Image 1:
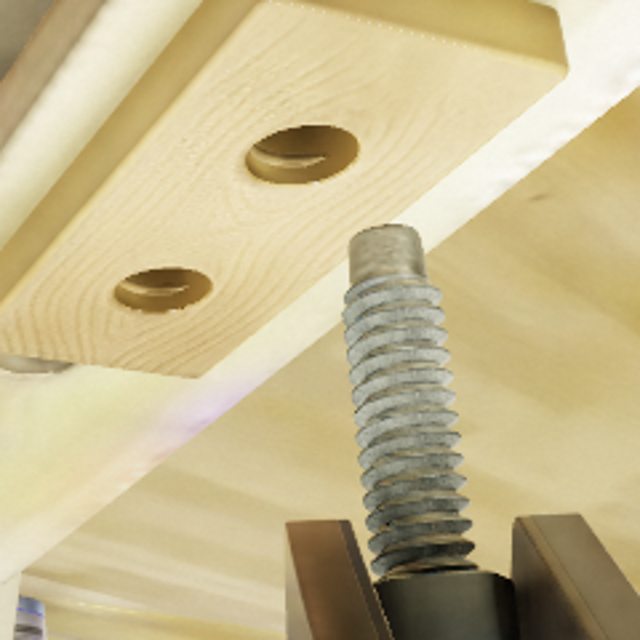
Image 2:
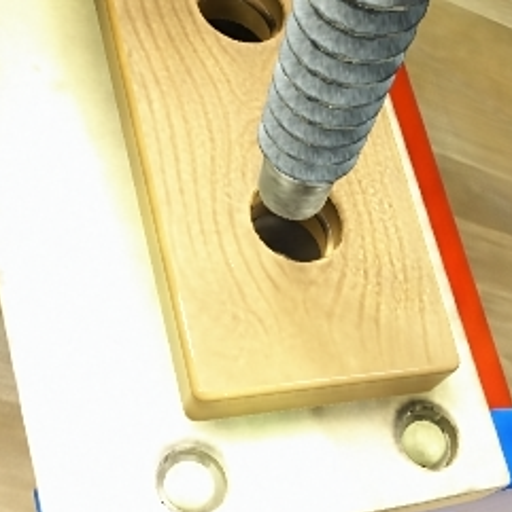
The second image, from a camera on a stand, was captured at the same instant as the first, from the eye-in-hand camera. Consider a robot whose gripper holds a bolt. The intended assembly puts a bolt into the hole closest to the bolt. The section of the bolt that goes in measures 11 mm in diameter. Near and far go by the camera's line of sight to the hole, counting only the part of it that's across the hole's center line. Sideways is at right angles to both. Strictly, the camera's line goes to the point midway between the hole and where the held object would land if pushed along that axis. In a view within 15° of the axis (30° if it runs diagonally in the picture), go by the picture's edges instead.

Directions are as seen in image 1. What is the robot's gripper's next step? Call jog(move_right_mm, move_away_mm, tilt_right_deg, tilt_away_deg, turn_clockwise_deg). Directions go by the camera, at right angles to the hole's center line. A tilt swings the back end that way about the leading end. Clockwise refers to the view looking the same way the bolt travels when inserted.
jog(-8.0, 0.4, 1, -3, 0)
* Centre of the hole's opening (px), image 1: [302, 157]
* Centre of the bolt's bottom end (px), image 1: [383, 237]
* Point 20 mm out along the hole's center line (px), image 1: [321, 308]
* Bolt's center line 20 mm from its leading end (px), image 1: [403, 400]
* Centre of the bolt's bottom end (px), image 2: [290, 193]
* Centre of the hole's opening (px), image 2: [297, 218]
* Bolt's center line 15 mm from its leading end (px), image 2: [328, 87]
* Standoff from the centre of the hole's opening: 12.4 mm
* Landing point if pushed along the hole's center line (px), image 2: [264, 252]
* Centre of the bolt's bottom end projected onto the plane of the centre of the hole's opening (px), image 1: [369, 144]
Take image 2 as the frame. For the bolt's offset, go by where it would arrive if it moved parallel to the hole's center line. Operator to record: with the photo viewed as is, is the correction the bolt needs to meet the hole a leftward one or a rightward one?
Rightward
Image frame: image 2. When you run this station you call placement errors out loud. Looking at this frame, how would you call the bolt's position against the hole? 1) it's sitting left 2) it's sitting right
1
